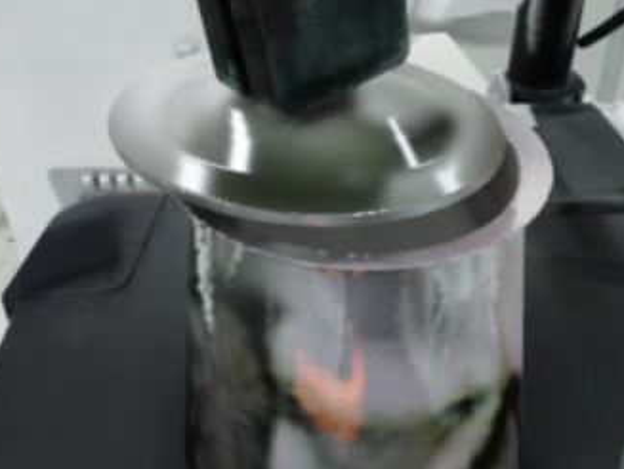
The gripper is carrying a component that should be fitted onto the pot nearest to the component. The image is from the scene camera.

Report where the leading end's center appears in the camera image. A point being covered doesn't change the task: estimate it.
[306, 116]
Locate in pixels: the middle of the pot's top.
[355, 139]
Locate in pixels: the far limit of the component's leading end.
[310, 53]
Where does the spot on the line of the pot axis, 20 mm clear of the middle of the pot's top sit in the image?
[357, 7]
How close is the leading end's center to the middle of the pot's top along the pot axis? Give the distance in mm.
4 mm
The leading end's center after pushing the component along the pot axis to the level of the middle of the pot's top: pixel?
[307, 137]
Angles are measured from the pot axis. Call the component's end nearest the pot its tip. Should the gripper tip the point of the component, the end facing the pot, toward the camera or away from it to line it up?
Away from it
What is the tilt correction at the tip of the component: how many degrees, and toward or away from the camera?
3.4° away from the camera
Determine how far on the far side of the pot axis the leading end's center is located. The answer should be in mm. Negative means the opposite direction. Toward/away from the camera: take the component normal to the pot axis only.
1
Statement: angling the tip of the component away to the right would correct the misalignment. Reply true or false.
true
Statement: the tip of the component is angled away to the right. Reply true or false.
false
